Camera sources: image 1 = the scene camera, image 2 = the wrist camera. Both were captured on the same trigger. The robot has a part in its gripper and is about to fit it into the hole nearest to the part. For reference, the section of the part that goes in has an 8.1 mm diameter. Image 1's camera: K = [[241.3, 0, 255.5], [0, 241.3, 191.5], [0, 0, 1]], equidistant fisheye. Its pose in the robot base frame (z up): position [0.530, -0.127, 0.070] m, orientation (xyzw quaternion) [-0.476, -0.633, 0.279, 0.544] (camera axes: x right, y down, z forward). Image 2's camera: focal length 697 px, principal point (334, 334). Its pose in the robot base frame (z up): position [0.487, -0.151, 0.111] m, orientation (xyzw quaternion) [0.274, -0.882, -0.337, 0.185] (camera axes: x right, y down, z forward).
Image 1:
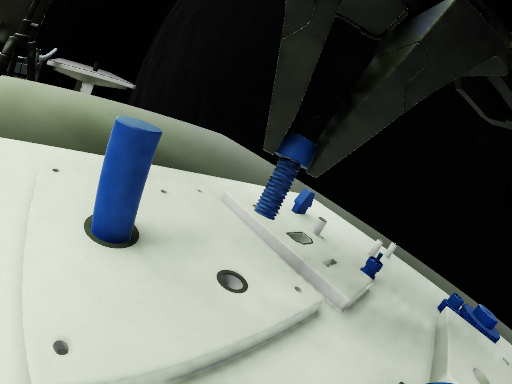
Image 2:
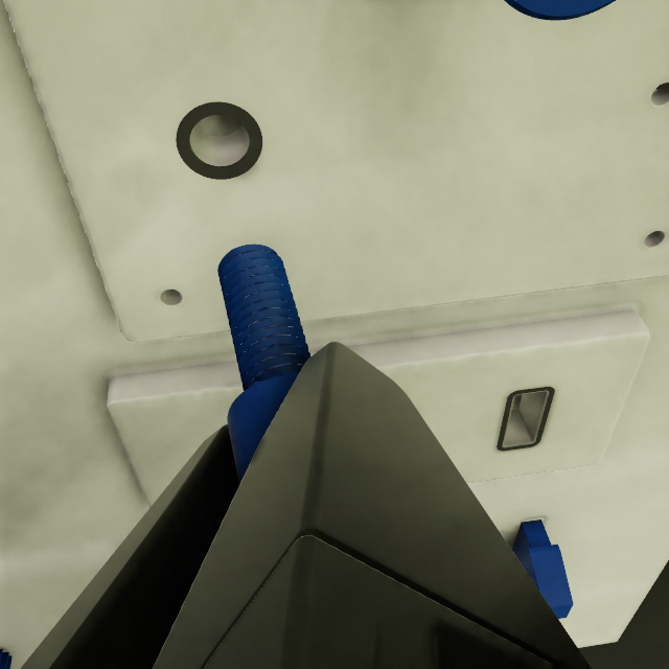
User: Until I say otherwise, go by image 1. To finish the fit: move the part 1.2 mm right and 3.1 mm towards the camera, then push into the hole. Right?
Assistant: Not yet. Swing the part's tail end 10.9° towards the camera, pivoting on its leading end. Then make that move, and slide it straight in.
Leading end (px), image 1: (263, 214)
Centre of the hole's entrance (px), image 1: (232, 281)
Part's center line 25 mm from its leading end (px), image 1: (297, 148)
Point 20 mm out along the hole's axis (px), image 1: (255, 238)
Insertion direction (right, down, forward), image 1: [-0.42, 0.87, 0.25]
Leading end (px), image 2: (250, 267)
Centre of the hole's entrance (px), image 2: (219, 142)
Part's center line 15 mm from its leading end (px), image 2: (275, 365)
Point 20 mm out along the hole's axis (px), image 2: (223, 219)
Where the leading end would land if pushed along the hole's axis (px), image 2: (239, 151)
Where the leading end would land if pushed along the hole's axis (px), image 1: (231, 275)
